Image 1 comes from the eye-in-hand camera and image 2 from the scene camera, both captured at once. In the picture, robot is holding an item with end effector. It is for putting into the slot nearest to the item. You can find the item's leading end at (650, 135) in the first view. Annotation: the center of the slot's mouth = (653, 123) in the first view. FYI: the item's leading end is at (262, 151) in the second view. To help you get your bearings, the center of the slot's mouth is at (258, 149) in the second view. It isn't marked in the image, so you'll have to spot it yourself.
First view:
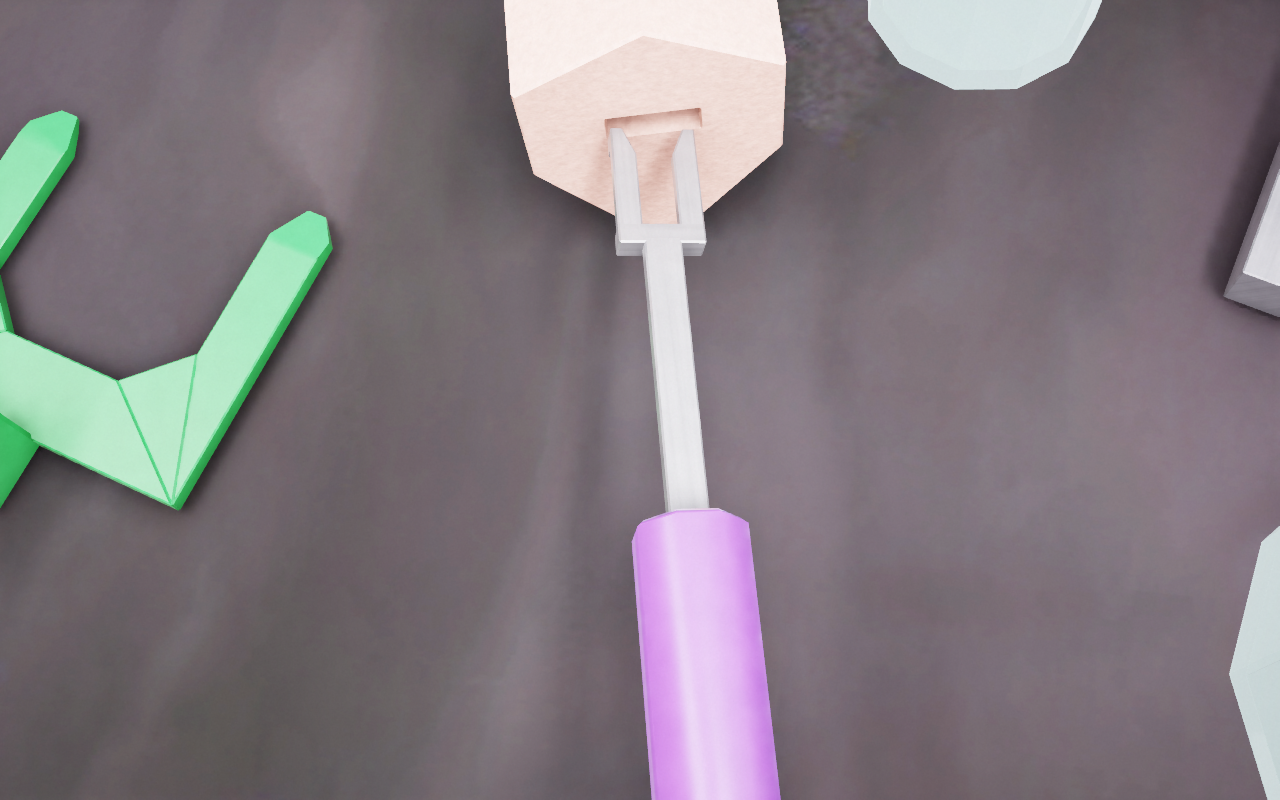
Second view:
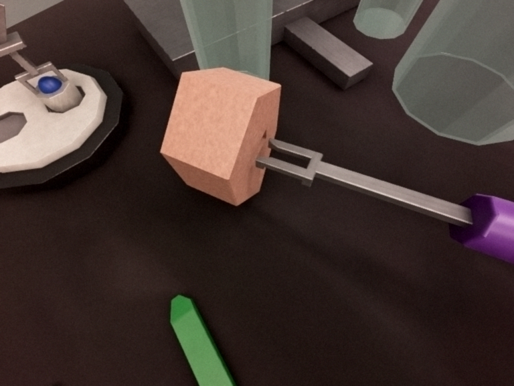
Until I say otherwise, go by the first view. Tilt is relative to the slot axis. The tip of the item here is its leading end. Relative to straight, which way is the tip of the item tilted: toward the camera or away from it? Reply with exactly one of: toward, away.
away
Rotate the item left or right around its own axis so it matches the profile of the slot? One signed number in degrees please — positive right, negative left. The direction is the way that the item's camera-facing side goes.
-12
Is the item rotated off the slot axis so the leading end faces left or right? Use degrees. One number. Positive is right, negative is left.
1
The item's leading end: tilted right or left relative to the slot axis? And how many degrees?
Right, 1 deg
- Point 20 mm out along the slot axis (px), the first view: (665, 230)
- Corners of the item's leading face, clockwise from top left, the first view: (610, 126), (694, 128), (690, 143), (607, 141)
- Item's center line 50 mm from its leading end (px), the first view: (676, 408)
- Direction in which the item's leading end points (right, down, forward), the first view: [-0.08, -0.90, 0.42]
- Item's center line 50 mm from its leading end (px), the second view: (399, 197)
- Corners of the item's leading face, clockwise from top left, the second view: (270, 137), (269, 145), (255, 167), (255, 159)
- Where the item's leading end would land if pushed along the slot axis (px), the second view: (257, 149)
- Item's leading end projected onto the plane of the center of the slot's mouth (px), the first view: (649, 123)
